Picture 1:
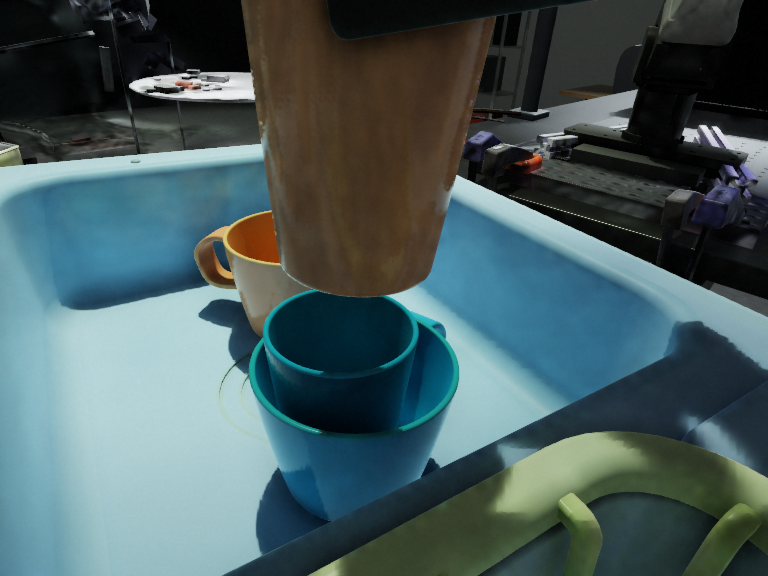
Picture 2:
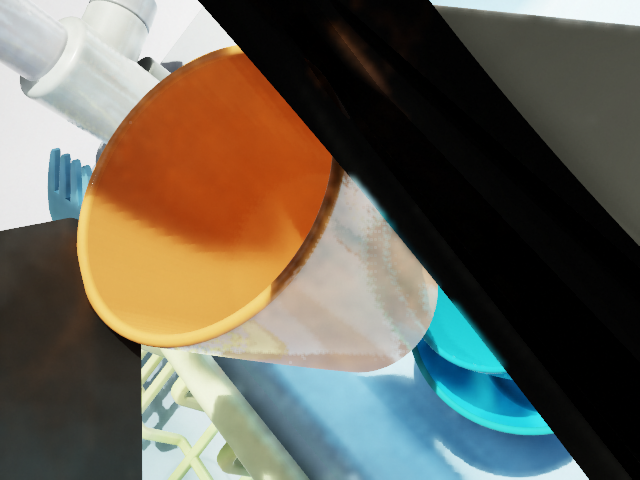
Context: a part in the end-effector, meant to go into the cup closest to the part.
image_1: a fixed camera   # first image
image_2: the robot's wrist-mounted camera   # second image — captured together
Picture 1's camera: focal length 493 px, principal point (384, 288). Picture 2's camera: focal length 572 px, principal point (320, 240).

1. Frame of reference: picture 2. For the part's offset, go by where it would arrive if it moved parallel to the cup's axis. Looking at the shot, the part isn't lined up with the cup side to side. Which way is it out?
Left
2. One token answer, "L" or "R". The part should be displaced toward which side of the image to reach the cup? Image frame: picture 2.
R
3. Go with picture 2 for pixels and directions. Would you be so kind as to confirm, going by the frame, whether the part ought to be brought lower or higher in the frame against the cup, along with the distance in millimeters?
Higher, 8.6 mm
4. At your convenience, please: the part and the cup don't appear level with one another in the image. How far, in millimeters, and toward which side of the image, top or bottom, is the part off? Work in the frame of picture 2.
Toward the bottom, 8.6 mm
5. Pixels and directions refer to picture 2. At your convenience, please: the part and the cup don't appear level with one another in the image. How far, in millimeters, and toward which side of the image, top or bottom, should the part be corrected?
Toward the top, 8.6 mm
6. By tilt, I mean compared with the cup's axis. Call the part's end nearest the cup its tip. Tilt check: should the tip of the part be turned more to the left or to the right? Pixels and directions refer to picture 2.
right
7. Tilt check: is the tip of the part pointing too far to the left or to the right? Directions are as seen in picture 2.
left
